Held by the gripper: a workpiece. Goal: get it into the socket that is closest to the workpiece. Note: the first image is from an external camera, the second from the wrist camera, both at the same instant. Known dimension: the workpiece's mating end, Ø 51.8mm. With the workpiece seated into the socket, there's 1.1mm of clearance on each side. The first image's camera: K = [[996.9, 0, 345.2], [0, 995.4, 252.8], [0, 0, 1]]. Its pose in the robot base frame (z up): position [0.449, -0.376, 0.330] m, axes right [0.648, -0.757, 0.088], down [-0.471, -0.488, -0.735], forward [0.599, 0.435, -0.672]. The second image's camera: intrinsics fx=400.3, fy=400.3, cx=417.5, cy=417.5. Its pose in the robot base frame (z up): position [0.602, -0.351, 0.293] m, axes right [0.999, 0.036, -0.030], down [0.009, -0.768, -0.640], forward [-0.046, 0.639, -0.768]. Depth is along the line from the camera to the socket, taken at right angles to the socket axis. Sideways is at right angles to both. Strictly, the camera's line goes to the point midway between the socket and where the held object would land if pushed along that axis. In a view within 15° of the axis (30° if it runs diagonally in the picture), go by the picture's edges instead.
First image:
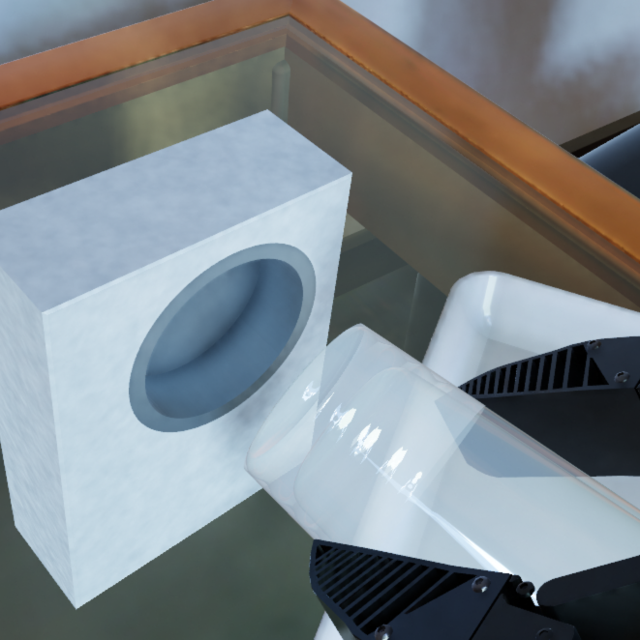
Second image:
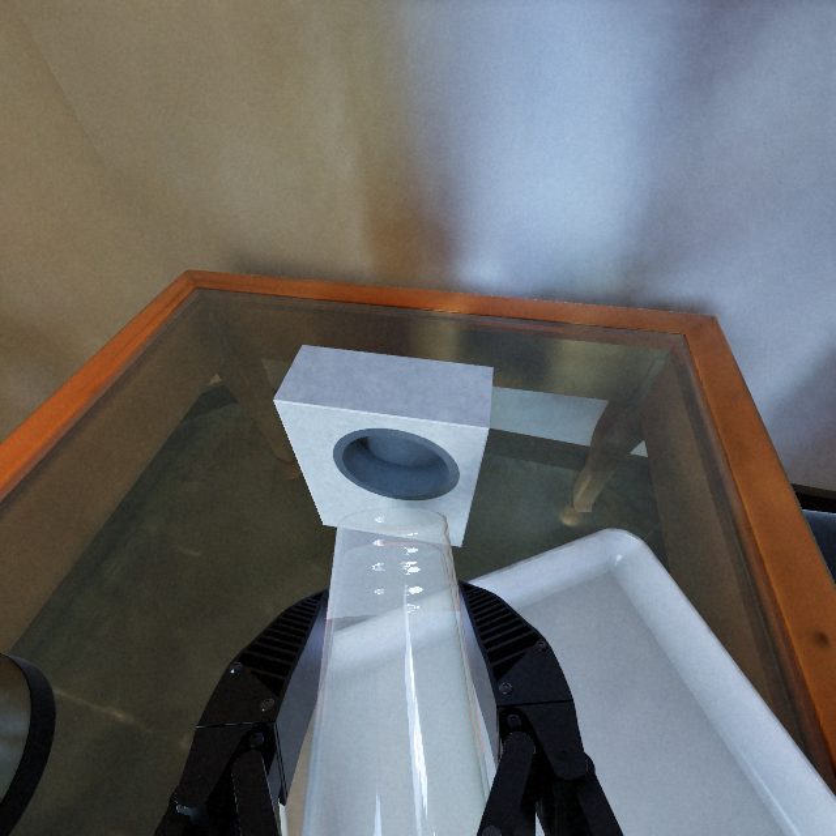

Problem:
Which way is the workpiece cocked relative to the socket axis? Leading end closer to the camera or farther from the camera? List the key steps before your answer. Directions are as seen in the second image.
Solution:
If it were straight, the workpiece would be seen about 66° from end-on
It's seen about 76° from end-on
Its rear end leans 76 - 66 = 10° farther from the camera, so its leading end points closer to the camera
=> closer
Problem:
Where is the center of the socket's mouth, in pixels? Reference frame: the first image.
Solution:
(228, 340)
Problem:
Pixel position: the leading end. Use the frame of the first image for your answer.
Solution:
(302, 394)
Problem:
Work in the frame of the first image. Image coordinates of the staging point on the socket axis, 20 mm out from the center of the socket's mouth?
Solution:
(274, 384)
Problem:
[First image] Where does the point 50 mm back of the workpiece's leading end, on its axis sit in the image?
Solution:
(453, 518)
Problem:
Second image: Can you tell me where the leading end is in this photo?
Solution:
(392, 520)
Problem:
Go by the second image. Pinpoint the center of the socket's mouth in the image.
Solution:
(395, 468)
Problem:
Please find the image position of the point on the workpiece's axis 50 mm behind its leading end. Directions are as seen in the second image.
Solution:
(395, 646)
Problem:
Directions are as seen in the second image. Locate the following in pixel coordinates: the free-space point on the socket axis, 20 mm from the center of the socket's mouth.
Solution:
(387, 504)
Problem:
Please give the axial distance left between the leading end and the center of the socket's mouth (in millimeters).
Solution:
27.1 mm
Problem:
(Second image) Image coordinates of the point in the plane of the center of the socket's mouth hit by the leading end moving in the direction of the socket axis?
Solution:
(403, 470)
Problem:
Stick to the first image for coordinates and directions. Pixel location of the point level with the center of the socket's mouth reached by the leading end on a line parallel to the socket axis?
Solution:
(240, 334)
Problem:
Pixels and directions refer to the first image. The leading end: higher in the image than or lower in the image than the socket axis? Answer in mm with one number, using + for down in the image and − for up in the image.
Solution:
-3.4
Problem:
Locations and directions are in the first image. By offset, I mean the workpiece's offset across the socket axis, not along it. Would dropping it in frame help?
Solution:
Yes
